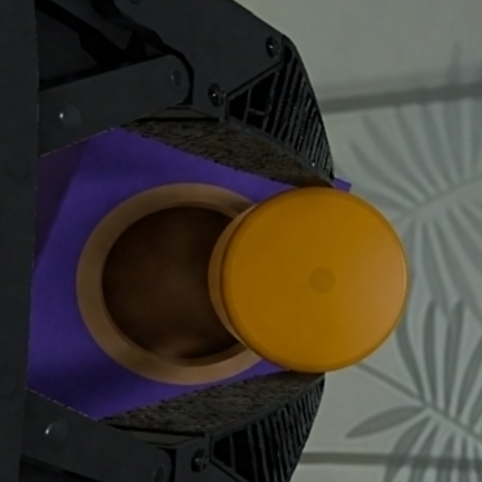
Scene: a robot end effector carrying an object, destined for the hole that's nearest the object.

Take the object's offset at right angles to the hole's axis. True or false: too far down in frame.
False
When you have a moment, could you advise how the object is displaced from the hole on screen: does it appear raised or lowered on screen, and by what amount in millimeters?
Raised, 2 mm
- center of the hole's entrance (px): (196, 284)
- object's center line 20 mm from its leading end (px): (308, 279)
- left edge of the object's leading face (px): (207, 278)
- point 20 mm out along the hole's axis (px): (201, 285)
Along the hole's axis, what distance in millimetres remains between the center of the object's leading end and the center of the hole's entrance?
Unclear from nearly end-on: about 0 to 25 mm. A look from the side would help.
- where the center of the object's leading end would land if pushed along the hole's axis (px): (283, 276)
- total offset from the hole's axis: 29 mm
